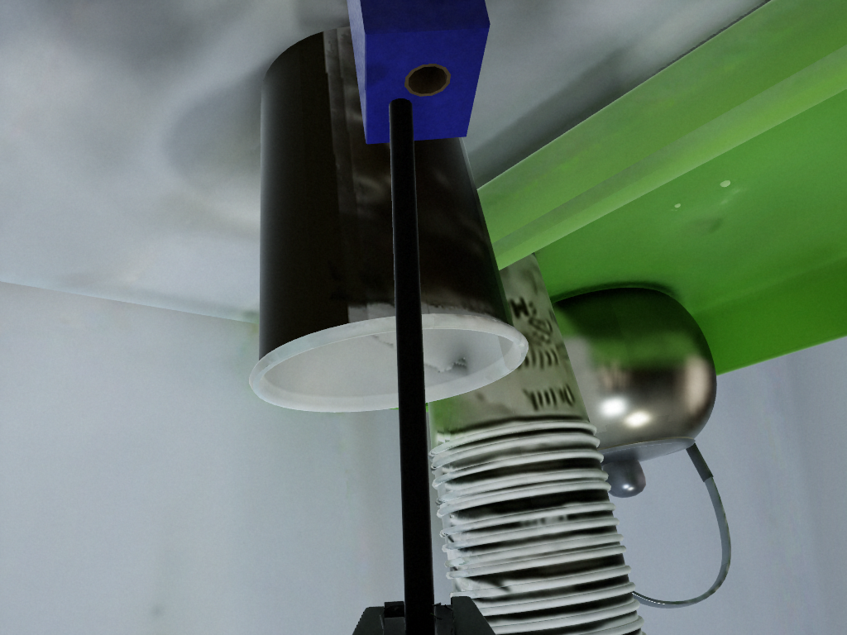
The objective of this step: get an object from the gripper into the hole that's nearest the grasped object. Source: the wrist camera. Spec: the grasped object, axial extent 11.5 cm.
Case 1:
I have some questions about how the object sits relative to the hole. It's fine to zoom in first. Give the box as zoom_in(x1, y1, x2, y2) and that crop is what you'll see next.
zoom_in(190, 0, 530, 340)
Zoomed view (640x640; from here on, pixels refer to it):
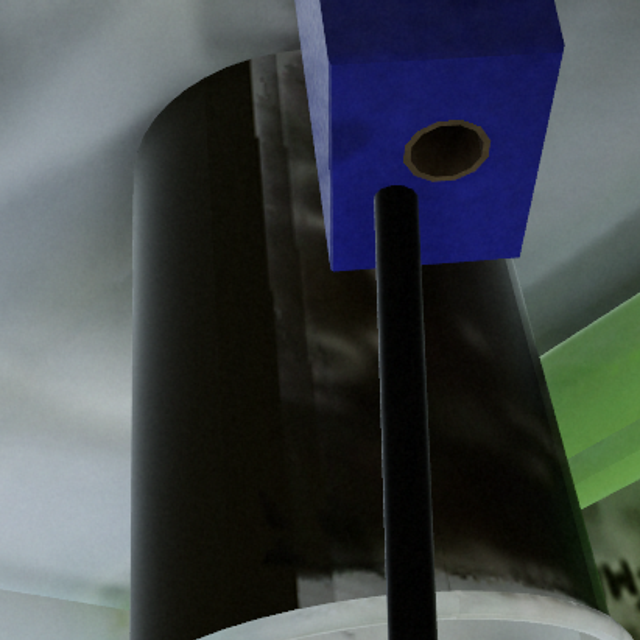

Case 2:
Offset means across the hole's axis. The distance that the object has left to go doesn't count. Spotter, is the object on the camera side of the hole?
Yes

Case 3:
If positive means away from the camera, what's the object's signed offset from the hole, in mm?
-7.3 mm

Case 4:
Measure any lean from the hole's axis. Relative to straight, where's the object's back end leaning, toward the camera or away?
It's leaning away from the camera.

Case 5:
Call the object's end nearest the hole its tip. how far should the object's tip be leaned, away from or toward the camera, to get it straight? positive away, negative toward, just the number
+2.0°

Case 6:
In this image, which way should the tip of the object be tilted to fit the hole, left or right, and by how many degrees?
Left, 5.9 degrees
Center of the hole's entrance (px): [446, 151]
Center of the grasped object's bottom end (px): [396, 199]
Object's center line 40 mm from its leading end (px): [411, 595]
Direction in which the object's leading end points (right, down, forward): [-0.04, -0.95, 0.32]

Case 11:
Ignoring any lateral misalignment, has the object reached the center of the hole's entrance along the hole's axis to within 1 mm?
No
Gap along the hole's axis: 10.5 mm
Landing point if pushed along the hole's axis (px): [382, 112]
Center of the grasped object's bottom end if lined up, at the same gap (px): [462, 234]
